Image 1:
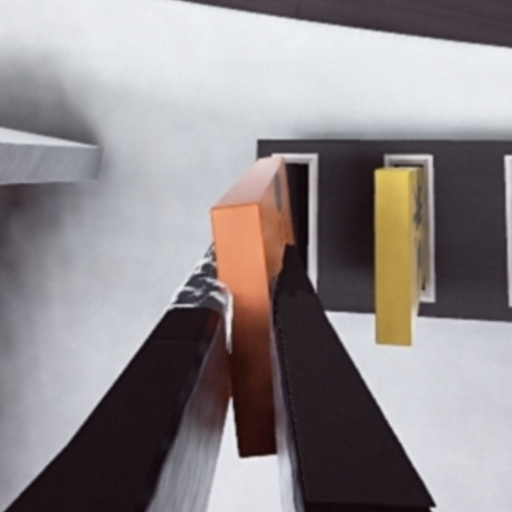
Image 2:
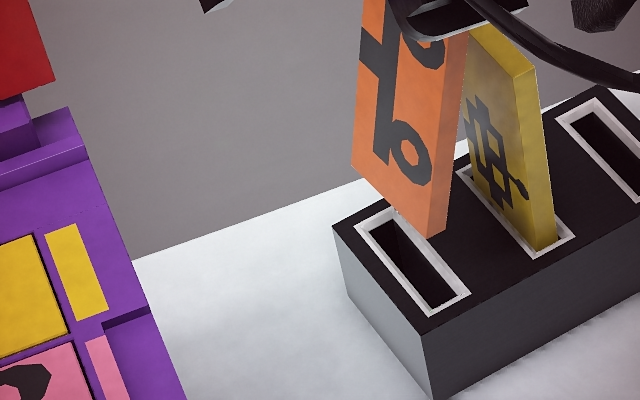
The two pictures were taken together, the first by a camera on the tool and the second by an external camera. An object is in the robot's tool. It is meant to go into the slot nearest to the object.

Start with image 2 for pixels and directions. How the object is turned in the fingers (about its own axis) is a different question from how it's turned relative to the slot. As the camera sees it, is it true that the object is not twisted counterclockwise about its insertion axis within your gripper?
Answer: No
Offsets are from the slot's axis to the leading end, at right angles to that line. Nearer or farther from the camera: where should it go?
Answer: nearer
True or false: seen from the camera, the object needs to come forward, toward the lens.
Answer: True
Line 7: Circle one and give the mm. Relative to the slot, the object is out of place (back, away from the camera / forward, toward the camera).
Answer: Back, away from the camera, 3 mm
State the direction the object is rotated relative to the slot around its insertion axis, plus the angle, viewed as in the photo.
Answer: counterclockwise, 7.3°
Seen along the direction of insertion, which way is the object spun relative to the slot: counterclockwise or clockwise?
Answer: It's spun counterclockwise.
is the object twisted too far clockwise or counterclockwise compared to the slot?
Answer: counterclockwise
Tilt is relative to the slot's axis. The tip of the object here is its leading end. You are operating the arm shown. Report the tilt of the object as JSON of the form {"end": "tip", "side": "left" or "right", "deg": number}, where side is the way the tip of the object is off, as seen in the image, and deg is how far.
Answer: {"end": "tip", "side": "left", "deg": 11.7}
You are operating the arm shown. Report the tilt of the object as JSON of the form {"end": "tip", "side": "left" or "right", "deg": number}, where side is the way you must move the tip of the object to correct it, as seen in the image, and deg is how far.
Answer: {"end": "tip", "side": "right", "deg": 11.7}
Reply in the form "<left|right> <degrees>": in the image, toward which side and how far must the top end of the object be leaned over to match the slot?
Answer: left 11.7
